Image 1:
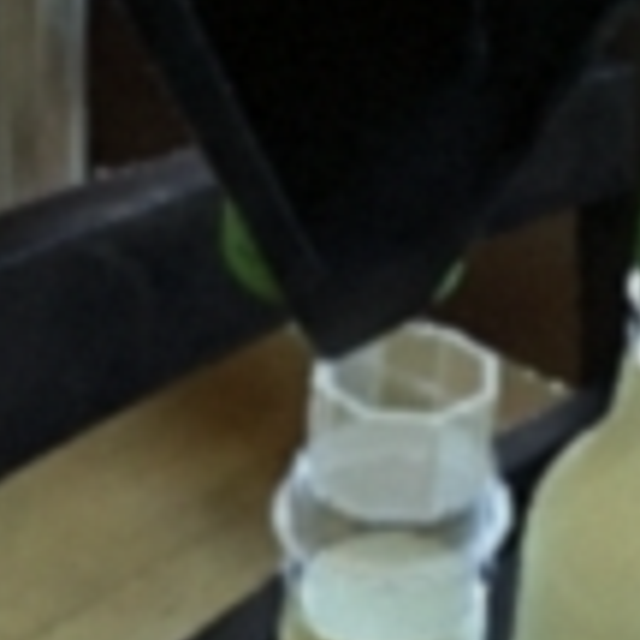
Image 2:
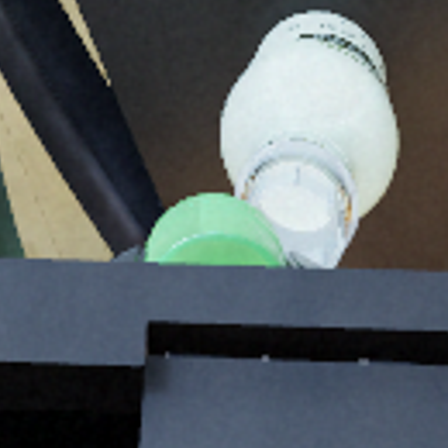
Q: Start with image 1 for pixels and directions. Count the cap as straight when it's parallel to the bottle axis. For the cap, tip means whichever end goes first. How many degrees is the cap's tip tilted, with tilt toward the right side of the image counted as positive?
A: -4°

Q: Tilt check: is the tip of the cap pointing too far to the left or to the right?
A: left

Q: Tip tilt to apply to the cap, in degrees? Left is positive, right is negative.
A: -4°

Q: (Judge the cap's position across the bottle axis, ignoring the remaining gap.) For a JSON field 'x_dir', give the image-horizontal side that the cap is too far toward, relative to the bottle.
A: left

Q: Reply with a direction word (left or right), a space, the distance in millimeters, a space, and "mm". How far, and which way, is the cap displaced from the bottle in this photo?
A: left 7.9 mm

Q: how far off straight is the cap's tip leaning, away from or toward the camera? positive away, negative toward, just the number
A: +10°

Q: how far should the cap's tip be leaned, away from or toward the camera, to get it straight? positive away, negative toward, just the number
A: -10°

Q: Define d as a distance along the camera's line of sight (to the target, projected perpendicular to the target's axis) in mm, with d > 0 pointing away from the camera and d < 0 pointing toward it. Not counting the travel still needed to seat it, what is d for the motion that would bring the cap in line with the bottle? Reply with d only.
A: -10.9

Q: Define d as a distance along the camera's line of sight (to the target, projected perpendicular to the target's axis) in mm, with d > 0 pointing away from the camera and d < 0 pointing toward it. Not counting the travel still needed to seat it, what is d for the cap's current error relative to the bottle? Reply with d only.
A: 10.9
